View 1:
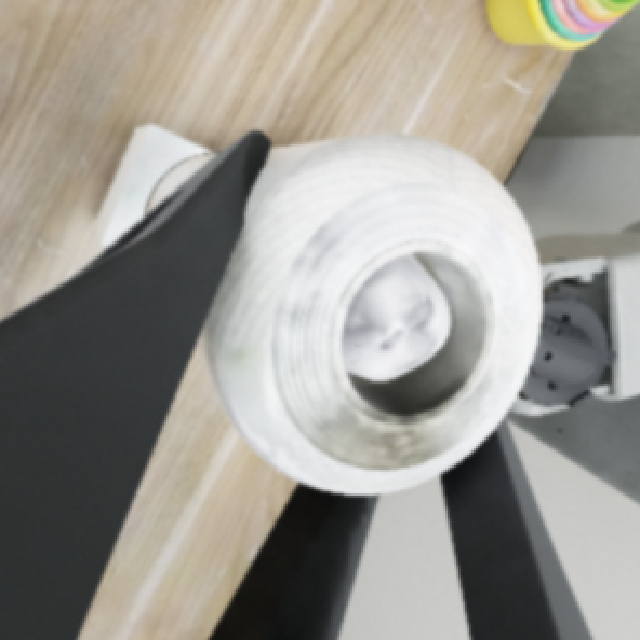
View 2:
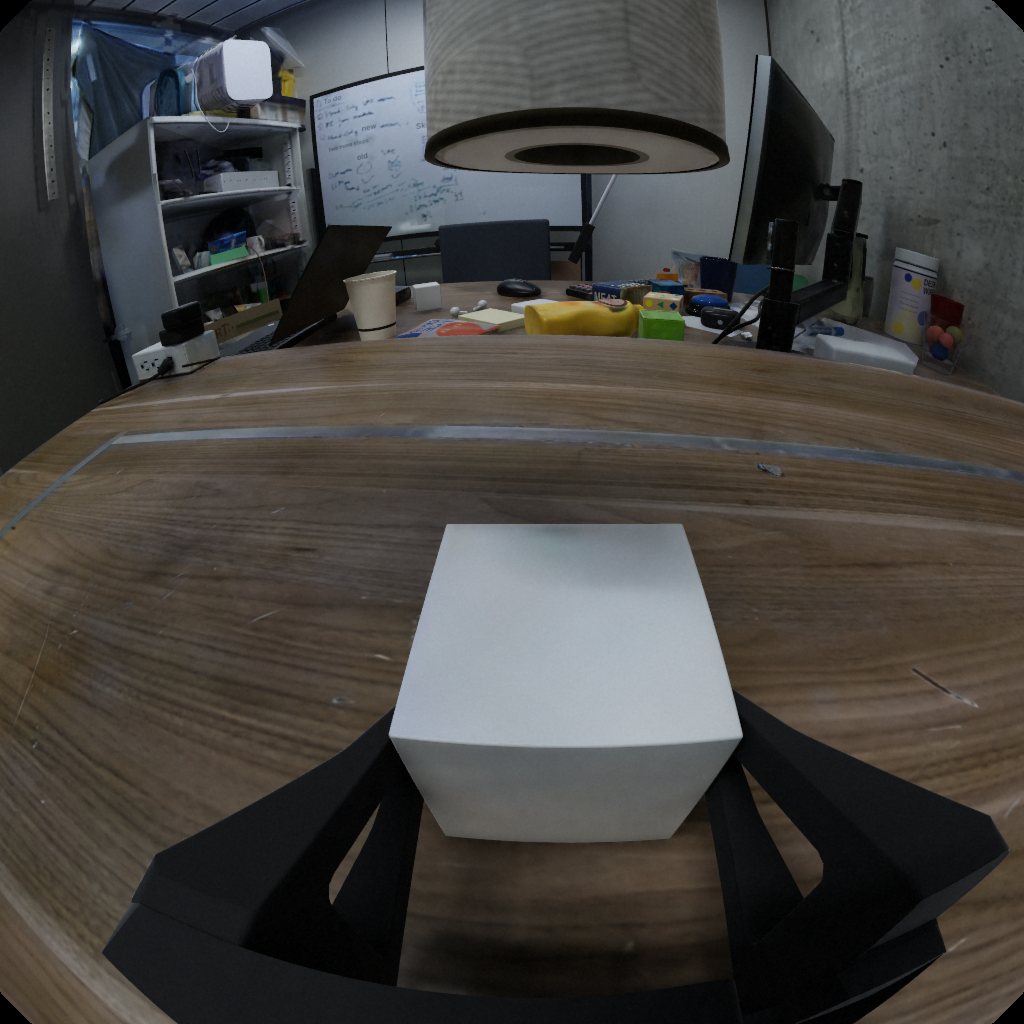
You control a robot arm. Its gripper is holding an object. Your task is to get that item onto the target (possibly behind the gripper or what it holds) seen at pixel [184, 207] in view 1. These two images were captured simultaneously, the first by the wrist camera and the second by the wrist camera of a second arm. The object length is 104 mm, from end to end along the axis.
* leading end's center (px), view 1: (215, 224)
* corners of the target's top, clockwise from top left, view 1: (151, 122), (262, 175), (215, 285), (99, 243)
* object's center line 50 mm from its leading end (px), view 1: (265, 251)
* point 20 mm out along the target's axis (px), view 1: (193, 213)
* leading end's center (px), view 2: (577, 156)
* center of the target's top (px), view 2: (567, 612)
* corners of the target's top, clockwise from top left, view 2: (445, 522), (683, 522), (746, 737), (385, 736)
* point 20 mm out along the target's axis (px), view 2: (569, 541)
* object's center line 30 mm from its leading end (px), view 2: (570, 1)
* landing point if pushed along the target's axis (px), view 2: (575, 577)
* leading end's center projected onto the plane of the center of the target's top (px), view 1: (166, 196)
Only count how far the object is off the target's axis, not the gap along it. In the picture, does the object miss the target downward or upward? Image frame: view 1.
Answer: It misses upward in the picture.
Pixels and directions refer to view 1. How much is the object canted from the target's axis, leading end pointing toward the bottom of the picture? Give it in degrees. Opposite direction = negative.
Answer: 2.2
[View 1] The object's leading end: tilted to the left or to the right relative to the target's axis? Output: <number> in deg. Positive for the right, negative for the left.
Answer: 2.8
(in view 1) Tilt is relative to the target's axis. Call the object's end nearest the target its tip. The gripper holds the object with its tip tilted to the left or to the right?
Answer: The tip is tilted to the right.
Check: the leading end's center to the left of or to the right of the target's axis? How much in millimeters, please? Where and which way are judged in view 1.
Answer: left, 9.3 mm
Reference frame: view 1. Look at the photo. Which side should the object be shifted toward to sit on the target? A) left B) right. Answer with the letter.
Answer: B
